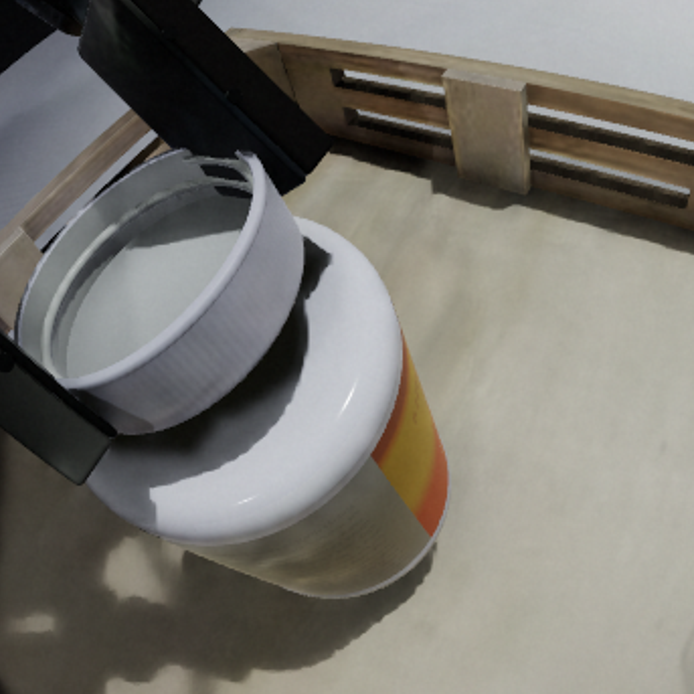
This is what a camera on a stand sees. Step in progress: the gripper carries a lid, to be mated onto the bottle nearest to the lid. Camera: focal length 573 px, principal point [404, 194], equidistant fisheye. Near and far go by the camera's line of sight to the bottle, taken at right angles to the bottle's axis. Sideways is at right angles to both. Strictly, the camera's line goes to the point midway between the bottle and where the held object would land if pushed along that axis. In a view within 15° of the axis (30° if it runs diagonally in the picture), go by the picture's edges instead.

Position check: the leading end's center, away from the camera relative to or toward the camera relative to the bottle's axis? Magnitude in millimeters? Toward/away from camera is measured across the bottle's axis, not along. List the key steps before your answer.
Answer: Leading end at [176, 303], bottle at [200, 341]
Gap along the axis ≈ 7.7 mm
Pushed straight on, it lands at [201, 334]
Its miss has a component of 5.0 px away from the camera
Scale that way ≈ 5.2 px/mm
Offset = 5.0 / 5.2 = 1.0 mm
=> away, 1.0 mm
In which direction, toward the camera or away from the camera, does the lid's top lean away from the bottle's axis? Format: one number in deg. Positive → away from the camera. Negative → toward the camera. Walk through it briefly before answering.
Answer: Leading end at [176, 303]
10 mm back along its center line: [131, 254]
If it were straight, that would be at [140, 256]
The difference has a component of 8.0 px away from the camera
At about 4.93 px/mm, that's 8.0 / 4.93 = 1.6 mm
Its top leans asin(1.6 / 10) = 9° that way, so its leading end points toward the camera
=> +9
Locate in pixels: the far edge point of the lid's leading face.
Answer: [135, 248]
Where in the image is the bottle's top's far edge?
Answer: [132, 253]
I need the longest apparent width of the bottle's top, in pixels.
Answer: 350 px
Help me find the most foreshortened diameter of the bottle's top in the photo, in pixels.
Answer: 276 px
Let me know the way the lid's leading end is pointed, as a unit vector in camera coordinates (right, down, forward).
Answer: [0.34, 0.71, 0.62]
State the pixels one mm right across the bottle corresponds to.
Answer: 6.9
